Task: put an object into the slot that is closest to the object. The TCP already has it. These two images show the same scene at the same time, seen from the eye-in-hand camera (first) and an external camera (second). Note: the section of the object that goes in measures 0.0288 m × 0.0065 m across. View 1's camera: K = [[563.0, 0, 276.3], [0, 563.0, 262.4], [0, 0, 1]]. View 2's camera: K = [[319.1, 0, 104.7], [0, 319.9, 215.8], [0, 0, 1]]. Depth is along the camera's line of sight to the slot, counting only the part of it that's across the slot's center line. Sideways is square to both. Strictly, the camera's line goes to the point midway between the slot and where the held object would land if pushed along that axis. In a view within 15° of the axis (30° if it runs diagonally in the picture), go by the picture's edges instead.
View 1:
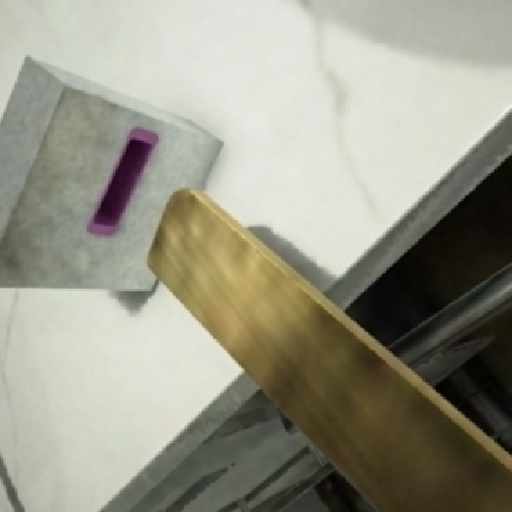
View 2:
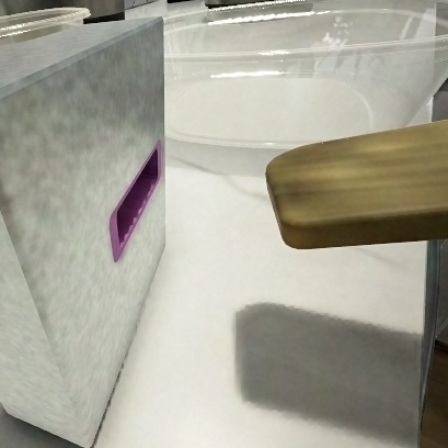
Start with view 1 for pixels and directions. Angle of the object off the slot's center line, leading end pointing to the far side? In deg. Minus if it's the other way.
15
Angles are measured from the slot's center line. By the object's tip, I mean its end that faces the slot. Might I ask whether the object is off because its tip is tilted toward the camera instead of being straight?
No
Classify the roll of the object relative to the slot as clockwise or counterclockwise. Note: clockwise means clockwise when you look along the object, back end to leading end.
counterclockwise
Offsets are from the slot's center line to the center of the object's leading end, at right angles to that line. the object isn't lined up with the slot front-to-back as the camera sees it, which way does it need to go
back, away from the camera
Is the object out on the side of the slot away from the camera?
No
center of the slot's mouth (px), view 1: (122, 183)
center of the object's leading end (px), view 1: (167, 221)
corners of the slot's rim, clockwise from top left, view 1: (131, 137), (153, 144), (115, 226), (92, 223)
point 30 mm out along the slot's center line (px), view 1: (176, 228)
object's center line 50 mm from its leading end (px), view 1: (250, 305)
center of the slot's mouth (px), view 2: (140, 192)
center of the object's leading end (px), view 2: (267, 194)
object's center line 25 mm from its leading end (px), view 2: (431, 174)
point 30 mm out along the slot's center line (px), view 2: (280, 207)
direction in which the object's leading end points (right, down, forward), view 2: [-0.87, 0.10, 0.48]
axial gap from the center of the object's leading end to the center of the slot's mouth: 27 mm
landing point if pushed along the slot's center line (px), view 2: (141, 182)
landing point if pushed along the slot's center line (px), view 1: (118, 180)
